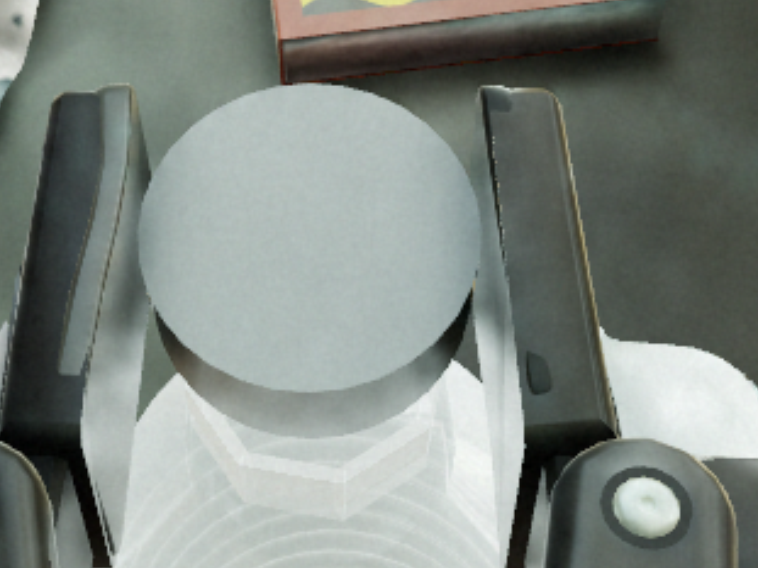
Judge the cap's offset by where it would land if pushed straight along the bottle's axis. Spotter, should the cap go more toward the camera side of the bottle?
Yes

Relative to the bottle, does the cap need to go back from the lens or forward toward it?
Forward toward the lens, 5.6 mm.

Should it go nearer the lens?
Yes

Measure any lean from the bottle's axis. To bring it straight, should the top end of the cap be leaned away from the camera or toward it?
Lean it 7 degrees away from the camera.

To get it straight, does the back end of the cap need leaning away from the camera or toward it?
Away from the camera
